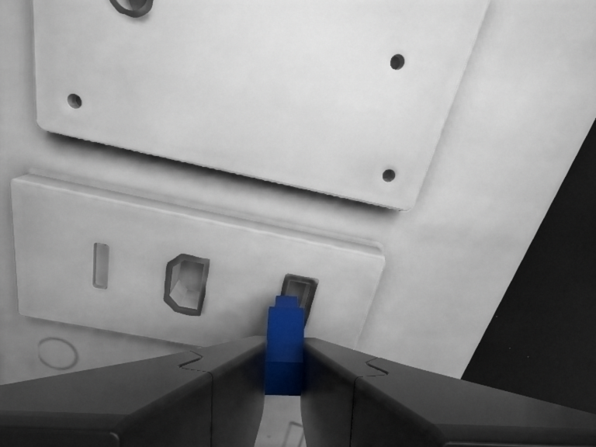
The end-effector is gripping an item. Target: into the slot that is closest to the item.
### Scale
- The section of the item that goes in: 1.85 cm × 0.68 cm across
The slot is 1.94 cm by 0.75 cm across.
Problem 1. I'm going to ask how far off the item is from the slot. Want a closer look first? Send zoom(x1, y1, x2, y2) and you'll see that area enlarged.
zoom(210, 240, 390, 420)
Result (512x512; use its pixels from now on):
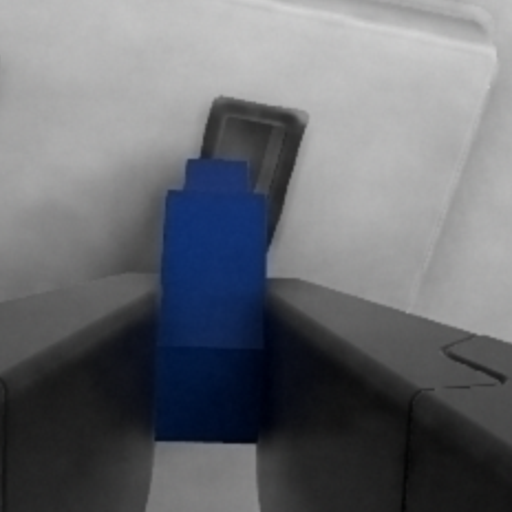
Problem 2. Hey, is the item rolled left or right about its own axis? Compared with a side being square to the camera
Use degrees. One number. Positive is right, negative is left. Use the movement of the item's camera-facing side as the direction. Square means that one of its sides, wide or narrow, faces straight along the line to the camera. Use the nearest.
0
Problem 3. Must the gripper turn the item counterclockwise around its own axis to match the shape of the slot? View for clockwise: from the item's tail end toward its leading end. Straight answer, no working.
no
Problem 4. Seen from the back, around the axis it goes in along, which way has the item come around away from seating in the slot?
Counterclockwise
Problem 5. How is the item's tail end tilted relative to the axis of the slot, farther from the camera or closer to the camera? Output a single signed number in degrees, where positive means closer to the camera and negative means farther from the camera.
6
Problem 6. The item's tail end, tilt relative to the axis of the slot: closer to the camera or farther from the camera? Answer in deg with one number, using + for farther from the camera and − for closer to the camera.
-6
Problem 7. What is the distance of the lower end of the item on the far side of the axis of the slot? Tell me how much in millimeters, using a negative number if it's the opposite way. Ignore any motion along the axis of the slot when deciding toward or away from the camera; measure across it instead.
0.2
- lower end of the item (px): (214, 234)
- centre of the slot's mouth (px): (239, 189)
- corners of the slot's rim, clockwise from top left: (226, 114), (289, 127), (251, 260), (191, 249)
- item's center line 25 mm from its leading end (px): (209, 387)
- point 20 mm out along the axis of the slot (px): (239, 305)
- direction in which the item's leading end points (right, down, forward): [-0.01, -0.26, 0.97]
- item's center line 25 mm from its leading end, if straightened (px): (209, 411)
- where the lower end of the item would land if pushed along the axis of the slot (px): (216, 191)
